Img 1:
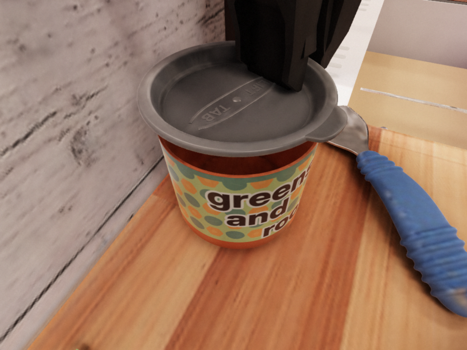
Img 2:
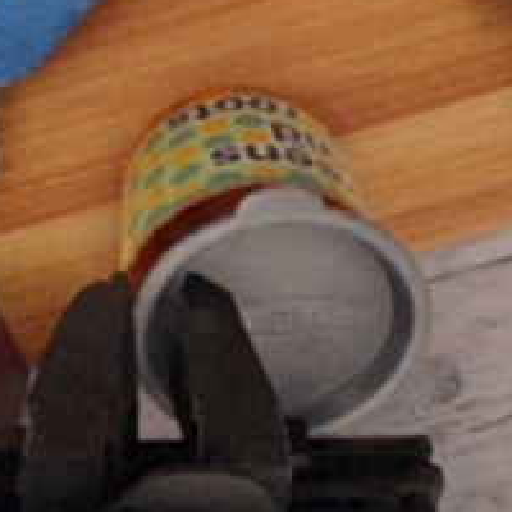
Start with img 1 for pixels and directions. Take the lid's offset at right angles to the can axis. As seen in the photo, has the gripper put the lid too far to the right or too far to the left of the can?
It has put it too far to the left.

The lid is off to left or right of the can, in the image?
Left

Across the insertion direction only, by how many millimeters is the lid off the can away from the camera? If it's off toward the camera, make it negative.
-3.7 mm
